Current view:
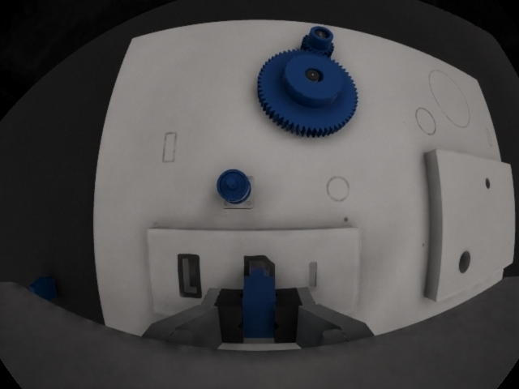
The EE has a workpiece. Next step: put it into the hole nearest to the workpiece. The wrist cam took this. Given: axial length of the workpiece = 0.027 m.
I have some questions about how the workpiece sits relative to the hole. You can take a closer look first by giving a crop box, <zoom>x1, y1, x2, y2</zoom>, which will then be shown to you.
<zoom>200, 230, 310, 340</zoom>
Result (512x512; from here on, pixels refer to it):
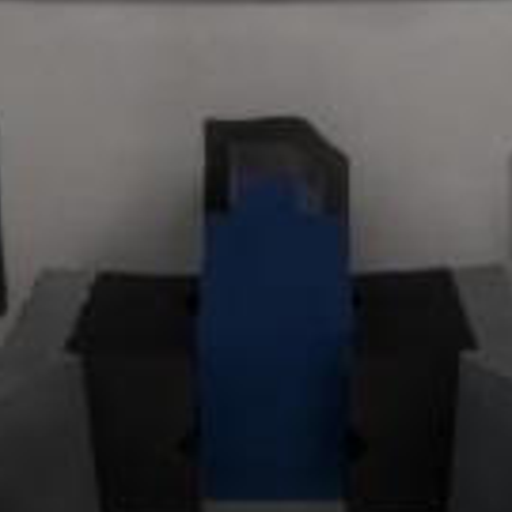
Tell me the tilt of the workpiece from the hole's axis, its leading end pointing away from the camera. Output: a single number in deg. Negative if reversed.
-19
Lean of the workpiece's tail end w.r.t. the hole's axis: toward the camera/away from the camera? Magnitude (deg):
Away, 19°
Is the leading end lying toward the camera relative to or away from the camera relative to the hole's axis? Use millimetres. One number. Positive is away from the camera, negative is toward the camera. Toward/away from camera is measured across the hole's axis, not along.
0.1
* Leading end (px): [274, 239]
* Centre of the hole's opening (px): [276, 223]
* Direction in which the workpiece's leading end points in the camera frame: [0.00, -0.22, 0.98]
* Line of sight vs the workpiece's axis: 36°
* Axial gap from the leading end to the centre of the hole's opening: 5.6 mm
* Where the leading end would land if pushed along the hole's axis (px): [274, 224]
